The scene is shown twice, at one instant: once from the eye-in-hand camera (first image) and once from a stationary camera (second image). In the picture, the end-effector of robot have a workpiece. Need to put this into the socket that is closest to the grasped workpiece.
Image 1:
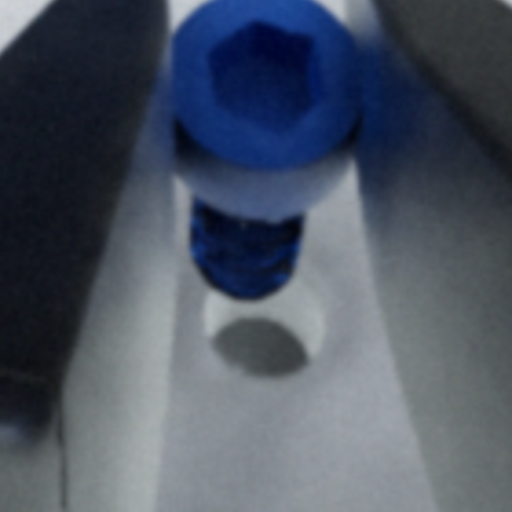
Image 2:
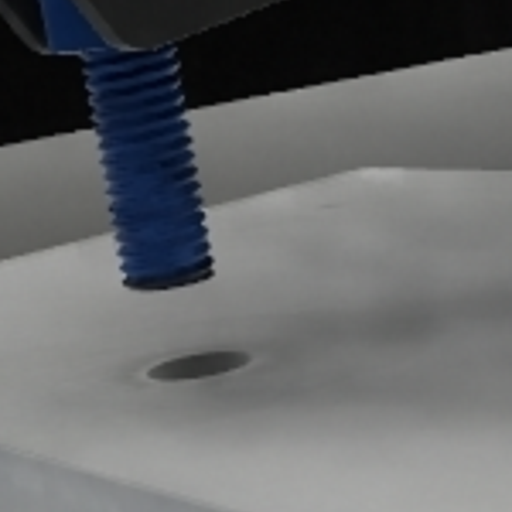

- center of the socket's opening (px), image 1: (265, 316)
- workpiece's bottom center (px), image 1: (244, 247)
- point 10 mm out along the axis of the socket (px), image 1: (272, 269)
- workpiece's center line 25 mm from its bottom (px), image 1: (262, 94)
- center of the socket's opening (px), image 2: (199, 364)
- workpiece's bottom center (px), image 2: (169, 281)
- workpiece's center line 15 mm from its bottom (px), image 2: (137, 102)
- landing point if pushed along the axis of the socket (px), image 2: (185, 374)
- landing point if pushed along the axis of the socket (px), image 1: (239, 286)

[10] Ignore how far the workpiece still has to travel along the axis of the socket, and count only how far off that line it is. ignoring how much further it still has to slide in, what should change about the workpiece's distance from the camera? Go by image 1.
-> make it closer

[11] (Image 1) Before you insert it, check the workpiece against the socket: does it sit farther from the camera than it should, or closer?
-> Farther

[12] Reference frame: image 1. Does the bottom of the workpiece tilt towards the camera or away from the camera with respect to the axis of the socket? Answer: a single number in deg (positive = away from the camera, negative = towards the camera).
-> -1

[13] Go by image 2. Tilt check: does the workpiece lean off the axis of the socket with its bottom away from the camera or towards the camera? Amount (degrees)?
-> 0 degrees

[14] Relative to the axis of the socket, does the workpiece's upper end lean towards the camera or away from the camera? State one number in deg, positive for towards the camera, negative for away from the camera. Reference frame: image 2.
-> 0
